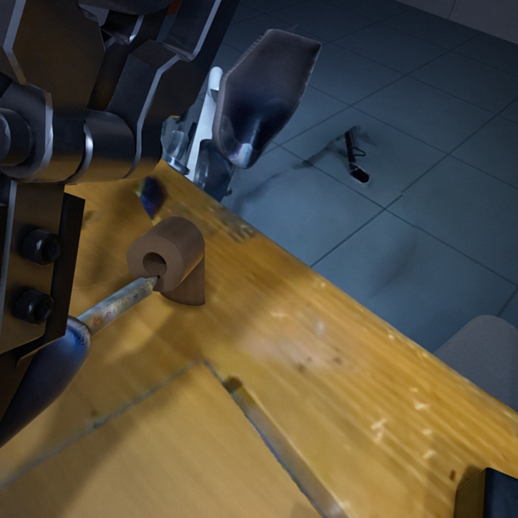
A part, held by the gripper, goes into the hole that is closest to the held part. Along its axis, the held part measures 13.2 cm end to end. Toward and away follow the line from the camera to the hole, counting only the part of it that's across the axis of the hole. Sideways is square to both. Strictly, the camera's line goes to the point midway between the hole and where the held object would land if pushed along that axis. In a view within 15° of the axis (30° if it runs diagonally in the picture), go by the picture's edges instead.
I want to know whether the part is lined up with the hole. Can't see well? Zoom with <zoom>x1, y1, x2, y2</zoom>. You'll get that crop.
<zoom>90, 200, 210, 320</zoom>
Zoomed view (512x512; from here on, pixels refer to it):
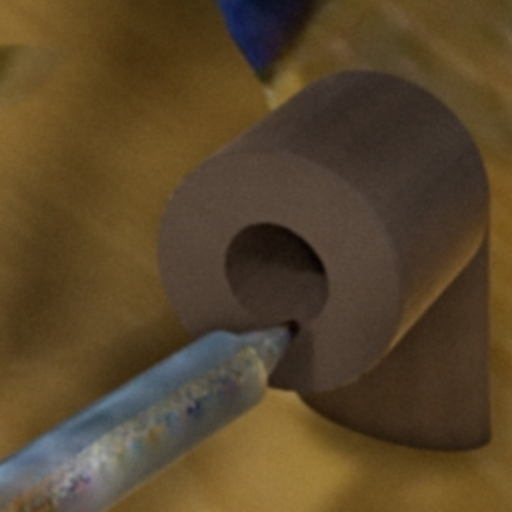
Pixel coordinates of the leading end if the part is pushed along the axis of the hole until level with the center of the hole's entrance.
[307, 312]
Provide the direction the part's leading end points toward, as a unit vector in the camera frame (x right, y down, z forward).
[0.37, -0.39, 0.84]
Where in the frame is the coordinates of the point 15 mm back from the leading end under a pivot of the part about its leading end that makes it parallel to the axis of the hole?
[208, 409]
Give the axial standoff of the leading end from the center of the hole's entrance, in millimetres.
2.2 mm
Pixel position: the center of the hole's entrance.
[276, 275]
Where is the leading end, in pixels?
[296, 324]
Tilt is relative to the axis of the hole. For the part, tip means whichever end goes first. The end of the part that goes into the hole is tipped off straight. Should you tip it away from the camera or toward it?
away
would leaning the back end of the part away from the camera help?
no
